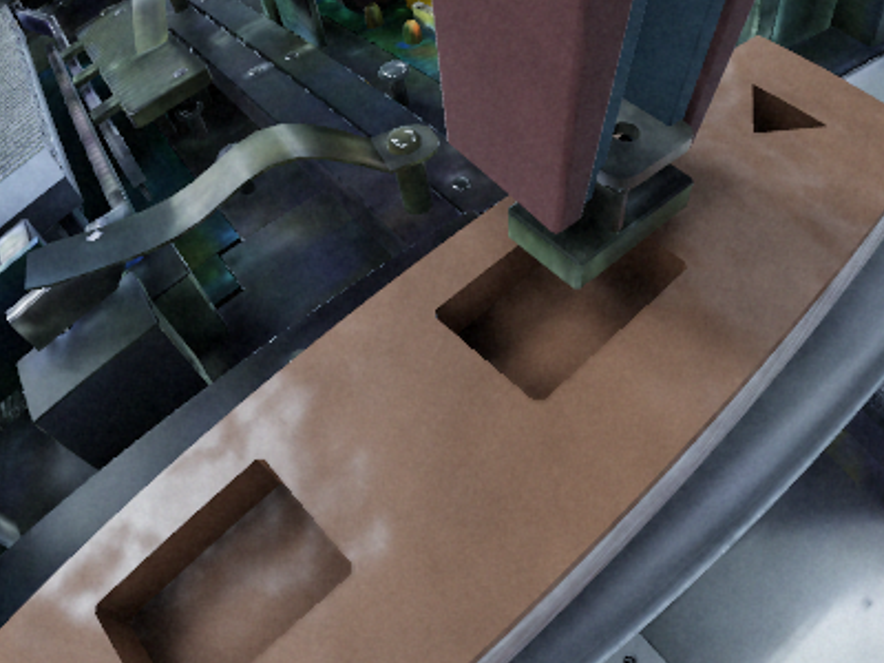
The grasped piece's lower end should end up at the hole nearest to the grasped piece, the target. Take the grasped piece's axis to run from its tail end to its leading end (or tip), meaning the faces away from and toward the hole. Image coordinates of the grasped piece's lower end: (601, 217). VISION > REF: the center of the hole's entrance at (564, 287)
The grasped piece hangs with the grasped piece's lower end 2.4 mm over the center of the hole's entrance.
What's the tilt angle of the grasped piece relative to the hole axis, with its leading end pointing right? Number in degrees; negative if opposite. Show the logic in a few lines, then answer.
Leading end at (601, 217)
10 mm back along its center line: (608, 162)
If it were straight, that would be at (605, 161)
The difference has a component of 3.6 px right
At about 8.14 px/mm, that's 3.6 / 8.14 = 0.4 mm
Its tail end leans asin(0.4 / 10) = 2° that way, so its leading end points left
Answer: -2

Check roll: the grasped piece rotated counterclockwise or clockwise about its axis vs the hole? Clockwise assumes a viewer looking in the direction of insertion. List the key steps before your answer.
Across its leading end, its midline runs from (566, 192) to (637, 244)
Matched to the hole, that would run from (565, 193) to (638, 243)
So it's rolled about 2° clockwise
Answer: Clockwise

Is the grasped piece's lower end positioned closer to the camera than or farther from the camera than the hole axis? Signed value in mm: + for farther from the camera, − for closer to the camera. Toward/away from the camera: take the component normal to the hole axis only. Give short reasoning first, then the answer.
Leading end at (601, 217), hole at (564, 287)
Gap along the axis ≈ 2.4 mm
Pushed straight in, it lands at (600, 229)
Its miss has a component of 59.8 px farther from the camera
Scale that way ≈ 5.62 px/mm
Offset = 59.8 / 5.62 = 10.6 mm
Answer: +10.6

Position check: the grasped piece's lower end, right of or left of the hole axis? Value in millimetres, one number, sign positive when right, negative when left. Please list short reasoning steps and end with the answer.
Leading end at (601, 217), hole at (564, 287)
Gap along the axis ≈ 2.4 mm
Pushed straight in, it lands at (600, 229)
Its miss has a component of 31.9 px right
Scale that way ≈ 7.54 px/mm
Offset = 31.9 / 7.54 = 4.2 mm
Answer: +4.2

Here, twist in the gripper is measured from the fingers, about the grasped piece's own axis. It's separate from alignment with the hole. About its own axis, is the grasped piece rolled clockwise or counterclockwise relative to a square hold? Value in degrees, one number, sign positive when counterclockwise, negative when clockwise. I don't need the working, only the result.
+1

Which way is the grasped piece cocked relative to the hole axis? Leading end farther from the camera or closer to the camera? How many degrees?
Farther, 1°

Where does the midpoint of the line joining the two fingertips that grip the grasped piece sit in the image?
(576, 123)

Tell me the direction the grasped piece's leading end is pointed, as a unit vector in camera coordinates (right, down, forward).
[0.04, 0.43, 0.90]
